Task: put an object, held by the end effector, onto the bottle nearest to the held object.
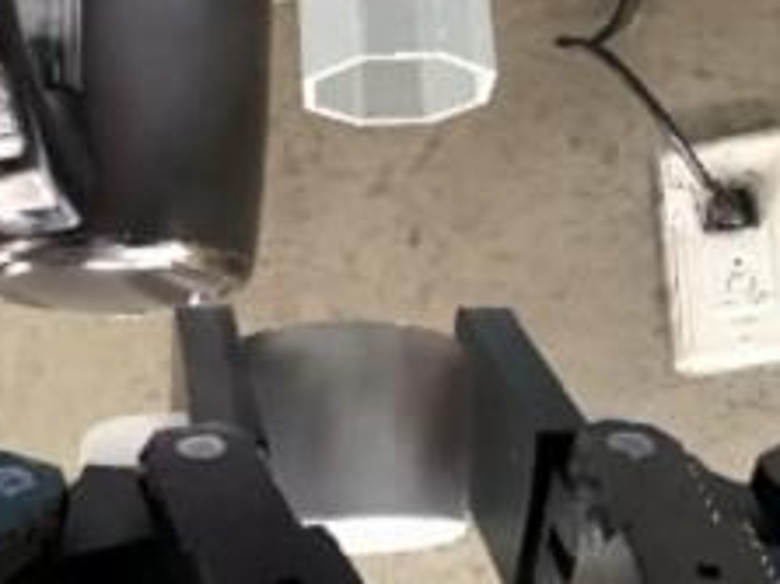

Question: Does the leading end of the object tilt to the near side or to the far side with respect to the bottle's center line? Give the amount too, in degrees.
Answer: 5° to the far side
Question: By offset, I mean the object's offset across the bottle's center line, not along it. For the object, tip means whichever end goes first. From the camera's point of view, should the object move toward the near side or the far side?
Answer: Toward the near side.
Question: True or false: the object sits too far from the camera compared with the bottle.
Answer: True
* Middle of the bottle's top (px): (397, 91)
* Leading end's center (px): (337, 355)
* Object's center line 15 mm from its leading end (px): (341, 470)
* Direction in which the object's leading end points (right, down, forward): [0.00, -0.95, 0.31]
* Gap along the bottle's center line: 34.8 mm
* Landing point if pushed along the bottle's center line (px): (327, 101)
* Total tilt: 5°
